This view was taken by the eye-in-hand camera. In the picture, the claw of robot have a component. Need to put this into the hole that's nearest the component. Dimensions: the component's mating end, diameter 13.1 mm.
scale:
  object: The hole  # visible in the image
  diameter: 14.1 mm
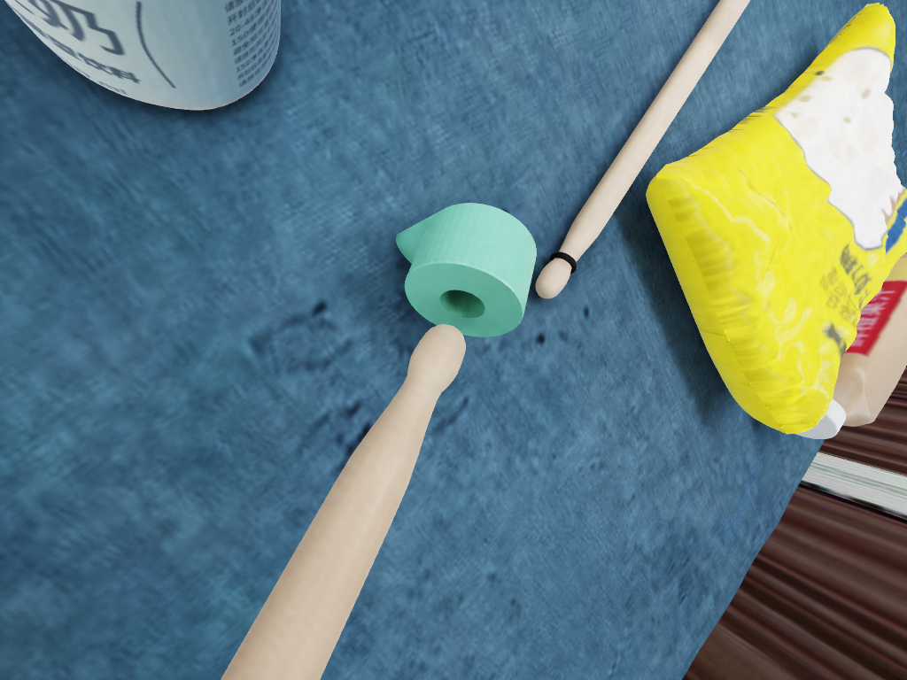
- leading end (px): [451, 330]
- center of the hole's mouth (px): [462, 304]
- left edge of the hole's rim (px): [440, 297]
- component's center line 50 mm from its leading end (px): [363, 501]
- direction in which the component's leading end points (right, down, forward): [0.37, -0.73, 0.58]
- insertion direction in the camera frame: [0.26, -0.85, 0.46]
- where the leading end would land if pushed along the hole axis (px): [461, 301]

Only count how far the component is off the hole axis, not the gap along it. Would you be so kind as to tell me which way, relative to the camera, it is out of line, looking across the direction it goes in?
Toward the camera

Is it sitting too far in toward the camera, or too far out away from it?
Too far in toward the camera

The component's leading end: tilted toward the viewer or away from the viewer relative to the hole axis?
away

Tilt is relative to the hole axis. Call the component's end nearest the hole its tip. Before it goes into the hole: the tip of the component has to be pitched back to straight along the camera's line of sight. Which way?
Toward the lens

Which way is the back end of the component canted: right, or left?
It's canted left.

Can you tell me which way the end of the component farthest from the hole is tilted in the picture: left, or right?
Left

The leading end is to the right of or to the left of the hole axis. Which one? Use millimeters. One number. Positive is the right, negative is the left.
-1
